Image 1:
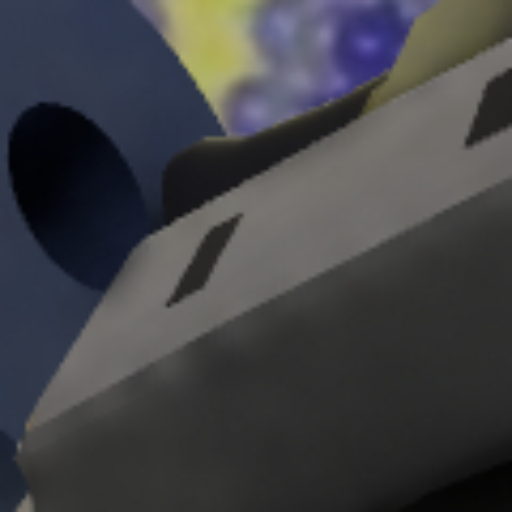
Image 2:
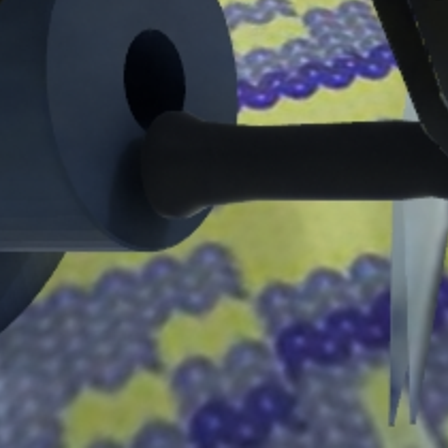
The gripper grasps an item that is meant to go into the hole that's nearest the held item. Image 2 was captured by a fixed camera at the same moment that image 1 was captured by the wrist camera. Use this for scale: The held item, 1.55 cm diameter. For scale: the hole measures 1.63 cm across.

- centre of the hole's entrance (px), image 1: (81, 195)
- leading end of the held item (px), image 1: (215, 237)
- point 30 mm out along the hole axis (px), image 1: (389, 27)
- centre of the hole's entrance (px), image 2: (156, 81)
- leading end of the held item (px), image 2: (166, 164)
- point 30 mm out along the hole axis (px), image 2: (334, 63)
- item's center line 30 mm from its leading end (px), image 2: (356, 160)
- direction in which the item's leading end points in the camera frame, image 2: [-0.88, 0.09, 0.47]
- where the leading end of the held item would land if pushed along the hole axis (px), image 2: (150, 165)
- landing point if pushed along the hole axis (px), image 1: (187, 252)

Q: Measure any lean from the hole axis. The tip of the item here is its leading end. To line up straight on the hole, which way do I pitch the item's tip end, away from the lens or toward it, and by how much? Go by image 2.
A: Away from the lens, 2°

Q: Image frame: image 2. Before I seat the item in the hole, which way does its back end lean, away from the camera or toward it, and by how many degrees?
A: Away from the camera, by 2 degrees.

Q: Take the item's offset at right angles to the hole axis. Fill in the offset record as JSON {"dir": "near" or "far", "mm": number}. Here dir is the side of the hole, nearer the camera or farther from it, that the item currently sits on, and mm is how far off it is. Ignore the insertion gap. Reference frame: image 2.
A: {"dir": "near", "mm": 3.0}

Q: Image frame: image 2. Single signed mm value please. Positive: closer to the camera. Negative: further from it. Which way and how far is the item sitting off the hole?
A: 3.0

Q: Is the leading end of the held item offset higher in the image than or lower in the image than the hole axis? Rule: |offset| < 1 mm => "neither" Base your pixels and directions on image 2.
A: lower

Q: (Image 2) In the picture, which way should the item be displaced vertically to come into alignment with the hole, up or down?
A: Up
